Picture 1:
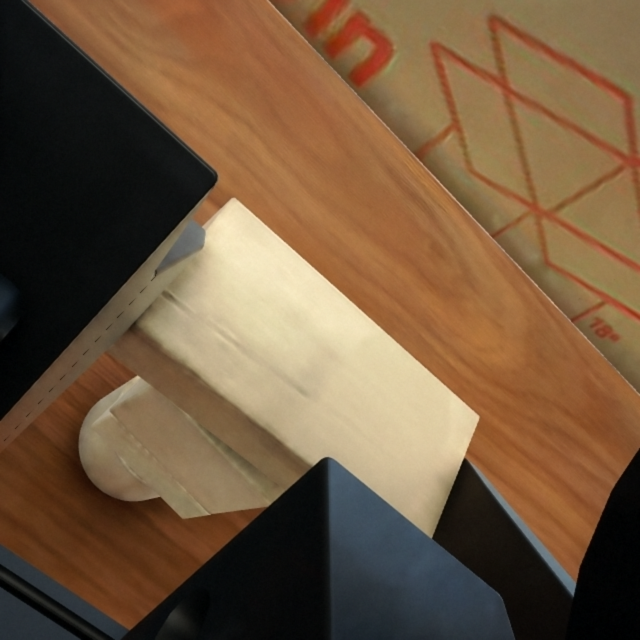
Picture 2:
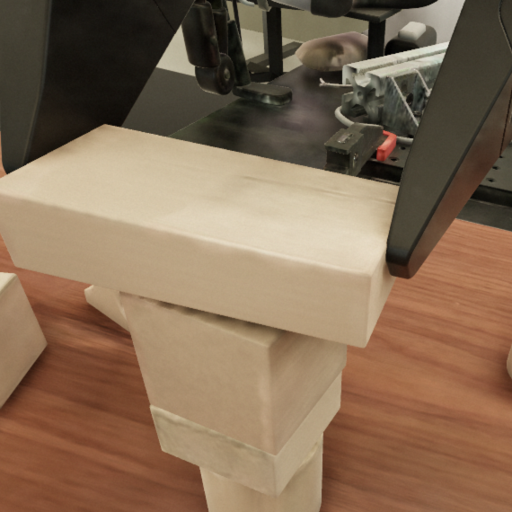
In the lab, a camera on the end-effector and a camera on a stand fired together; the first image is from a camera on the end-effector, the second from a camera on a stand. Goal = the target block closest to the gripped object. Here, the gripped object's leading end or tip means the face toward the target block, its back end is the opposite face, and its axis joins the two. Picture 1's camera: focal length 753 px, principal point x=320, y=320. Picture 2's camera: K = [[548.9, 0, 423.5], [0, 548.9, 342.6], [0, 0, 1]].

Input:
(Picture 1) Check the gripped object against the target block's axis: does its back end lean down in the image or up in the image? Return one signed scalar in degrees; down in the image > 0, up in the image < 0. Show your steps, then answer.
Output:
Leading end at x=286, y=394
10 mm back along its center line: x=316, y=382
If it were straight, that would be at x=315, y=383
The difference has a component of 0.7 px up in the image
At about 5.96 px/mm, that's 0.7 / 5.96 = 0.1 mm
Its back end leans asin(0.1 / 10) = 1° that way, so its leading end points down in the image
Answer: -1
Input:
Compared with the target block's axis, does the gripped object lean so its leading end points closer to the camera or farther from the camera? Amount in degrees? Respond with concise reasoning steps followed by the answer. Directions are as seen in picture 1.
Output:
Leading end at x=286, y=394
10 mm back along its center line: x=316, y=382
If it were straight, that would be at x=315, y=383
The difference has a component of 0.9 px farther from the camera
At about 4.94 px/mm, that's 0.9 / 4.94 = 0.2 mm
Its back end leans asin(0.2 / 10) = 1° that way, so its leading end points closer to the camera
Answer: closer, 1°
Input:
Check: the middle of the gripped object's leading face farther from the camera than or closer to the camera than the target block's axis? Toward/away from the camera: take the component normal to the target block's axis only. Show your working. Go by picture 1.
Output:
Picture 1: leading end at x=286, y=394, target block at x=267, y=388
Picture 2: leading end at x=227, y=261, target block at x=244, y=274
Let g be the gap along the axis, d the offset away from picture 1's camera, and s the offset downward in picture 1
s ≈ 2.4 mm
In picture 1 it looks 2.7 mm out along the axis: 0.51 g + 0.86 d - 0.01 s = 2.7
In picture 2 it looks 2.6 mm out along the axis: 0.83 g - 0.27 d + 0.49 s = 2.6
Solving: g = 2.3 mm, d = 1.8 mm
Answer: farther
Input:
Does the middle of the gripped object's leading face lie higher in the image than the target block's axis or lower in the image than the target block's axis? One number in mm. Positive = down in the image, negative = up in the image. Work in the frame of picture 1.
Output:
+2.4
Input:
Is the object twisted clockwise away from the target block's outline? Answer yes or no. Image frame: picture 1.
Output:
No
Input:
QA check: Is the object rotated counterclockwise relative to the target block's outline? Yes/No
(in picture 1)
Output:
Yes
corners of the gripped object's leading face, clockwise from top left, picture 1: x=198, y=229, x=431, y=430, x=374, y=560, x=103, y=350
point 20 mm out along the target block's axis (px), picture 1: x=326, y=363
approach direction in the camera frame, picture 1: [-0.53, 0.27, 0.81]
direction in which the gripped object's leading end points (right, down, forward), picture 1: [-0.53, 0.28, 0.80]
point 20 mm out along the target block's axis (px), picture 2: x=234, y=170
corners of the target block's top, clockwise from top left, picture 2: x=114, y=291, x=222, y=219, x=354, y=259, x=273, y=347
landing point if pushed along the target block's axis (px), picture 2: x=228, y=271
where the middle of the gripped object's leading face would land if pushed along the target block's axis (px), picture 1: x=280, y=397
